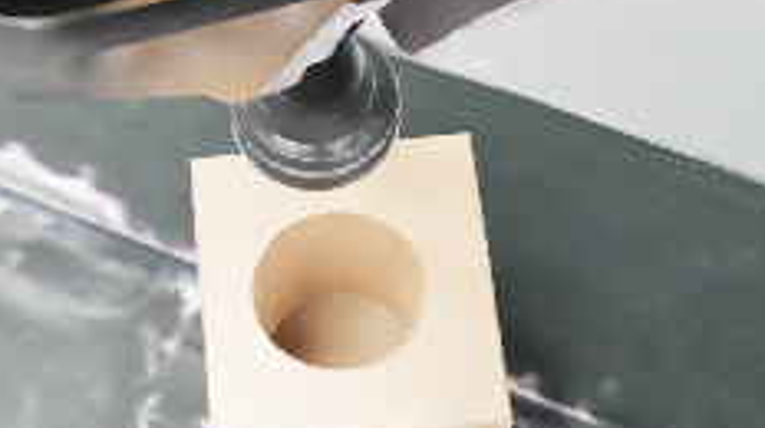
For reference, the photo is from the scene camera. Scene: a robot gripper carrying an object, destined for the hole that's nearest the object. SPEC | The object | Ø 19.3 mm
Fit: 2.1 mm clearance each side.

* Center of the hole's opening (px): [338, 289]
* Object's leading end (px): [316, 117]
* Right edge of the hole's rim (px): [426, 285]
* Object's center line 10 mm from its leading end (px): [314, 69]
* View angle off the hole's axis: 27°
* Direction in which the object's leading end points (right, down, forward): [-0.01, 0.25, 0.97]
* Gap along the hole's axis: 29 mm
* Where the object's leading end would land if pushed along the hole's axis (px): [322, 238]
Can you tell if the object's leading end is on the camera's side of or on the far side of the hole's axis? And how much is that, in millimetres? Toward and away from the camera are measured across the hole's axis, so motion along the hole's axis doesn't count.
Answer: 8 mm to the far side
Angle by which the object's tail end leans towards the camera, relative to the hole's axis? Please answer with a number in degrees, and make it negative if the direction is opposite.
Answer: 3
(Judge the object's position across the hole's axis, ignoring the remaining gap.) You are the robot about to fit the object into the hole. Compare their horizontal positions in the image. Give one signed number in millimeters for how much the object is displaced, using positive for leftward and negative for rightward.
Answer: +2 mm
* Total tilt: 3°
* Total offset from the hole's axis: 8 mm
